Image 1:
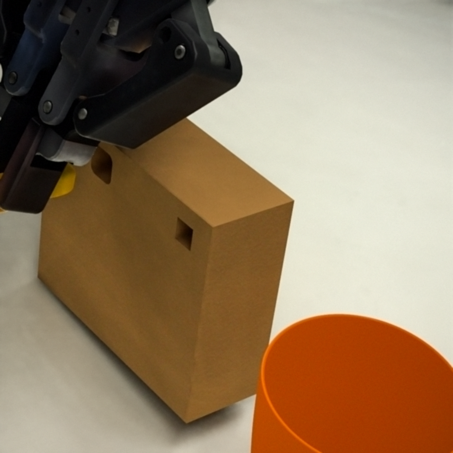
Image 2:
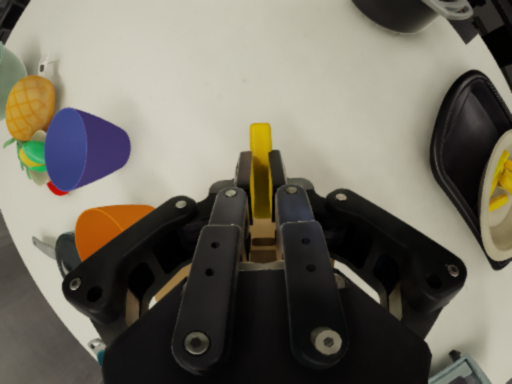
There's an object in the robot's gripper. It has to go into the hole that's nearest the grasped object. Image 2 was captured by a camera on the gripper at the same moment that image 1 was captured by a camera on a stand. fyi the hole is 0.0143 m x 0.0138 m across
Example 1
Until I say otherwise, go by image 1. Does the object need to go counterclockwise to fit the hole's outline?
Yes
